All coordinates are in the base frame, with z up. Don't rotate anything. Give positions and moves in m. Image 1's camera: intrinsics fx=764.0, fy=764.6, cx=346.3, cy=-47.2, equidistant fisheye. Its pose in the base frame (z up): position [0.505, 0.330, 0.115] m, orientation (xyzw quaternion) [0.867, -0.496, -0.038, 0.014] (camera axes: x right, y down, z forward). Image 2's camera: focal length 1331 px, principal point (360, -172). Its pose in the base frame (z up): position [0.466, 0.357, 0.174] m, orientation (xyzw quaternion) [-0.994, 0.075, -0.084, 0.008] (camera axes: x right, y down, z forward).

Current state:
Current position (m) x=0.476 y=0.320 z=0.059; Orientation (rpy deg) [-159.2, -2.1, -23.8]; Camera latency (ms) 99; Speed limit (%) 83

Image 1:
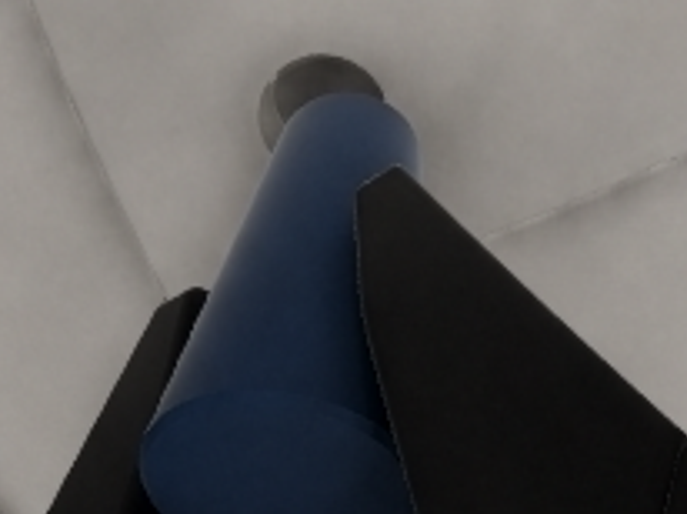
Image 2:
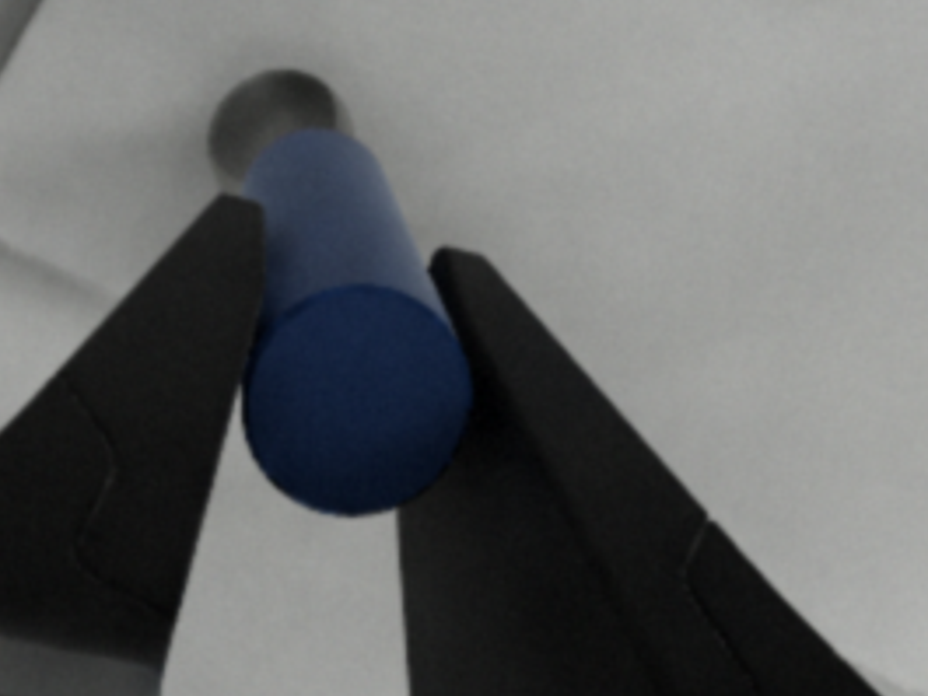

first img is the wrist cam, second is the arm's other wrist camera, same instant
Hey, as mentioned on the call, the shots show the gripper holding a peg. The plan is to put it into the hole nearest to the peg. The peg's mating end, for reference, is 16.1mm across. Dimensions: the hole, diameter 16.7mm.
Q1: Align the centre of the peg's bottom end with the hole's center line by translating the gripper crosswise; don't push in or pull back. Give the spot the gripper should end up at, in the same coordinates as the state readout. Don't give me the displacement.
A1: x=0.474 y=0.324 z=0.059
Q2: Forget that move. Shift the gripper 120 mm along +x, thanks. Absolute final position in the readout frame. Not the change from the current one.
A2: x=0.596 y=0.320 z=0.059
